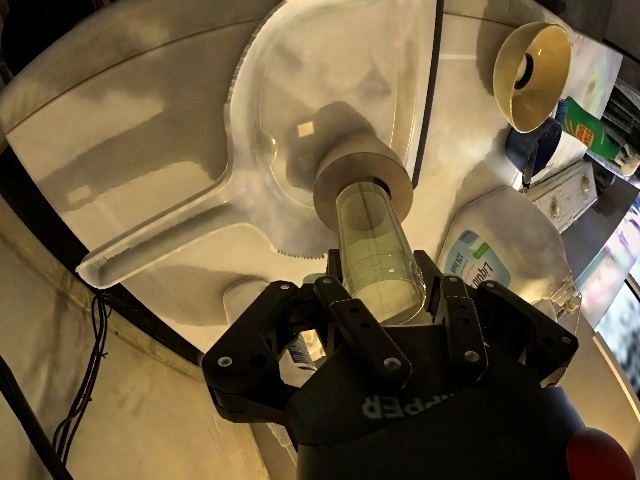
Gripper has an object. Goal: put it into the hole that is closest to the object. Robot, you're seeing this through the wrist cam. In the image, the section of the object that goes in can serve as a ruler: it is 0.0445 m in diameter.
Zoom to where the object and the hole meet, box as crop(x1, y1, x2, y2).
crop(260, 140, 460, 340)
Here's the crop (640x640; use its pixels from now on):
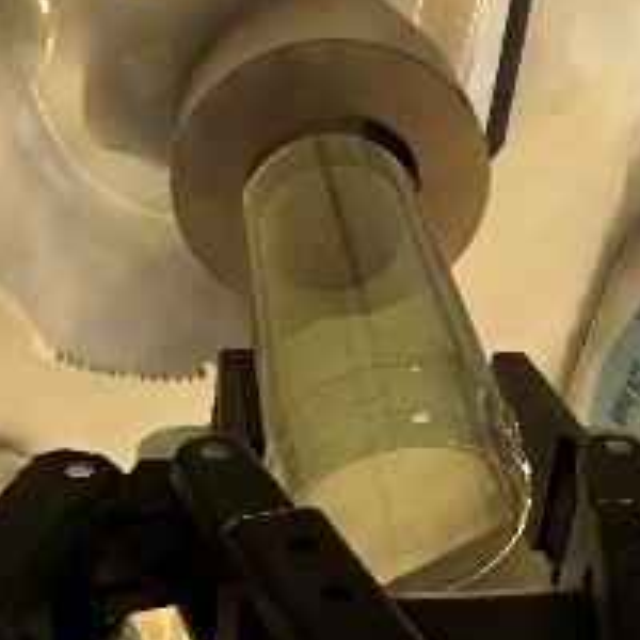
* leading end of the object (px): [328, 212]
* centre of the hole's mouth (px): [332, 191]
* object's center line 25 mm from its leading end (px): [342, 268]
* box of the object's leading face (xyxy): [239, 131, 414, 286]
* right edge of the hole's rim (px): [420, 181]
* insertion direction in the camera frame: [0.06, -0.62, 0.78]
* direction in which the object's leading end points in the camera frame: [0.00, -0.59, 0.81]
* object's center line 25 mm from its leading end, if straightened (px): [334, 271]
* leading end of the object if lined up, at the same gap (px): [335, 212]
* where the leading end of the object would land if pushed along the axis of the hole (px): [325, 192]
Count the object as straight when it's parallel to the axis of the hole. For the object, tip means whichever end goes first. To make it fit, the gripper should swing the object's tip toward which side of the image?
Right
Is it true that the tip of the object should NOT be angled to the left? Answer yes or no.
yes
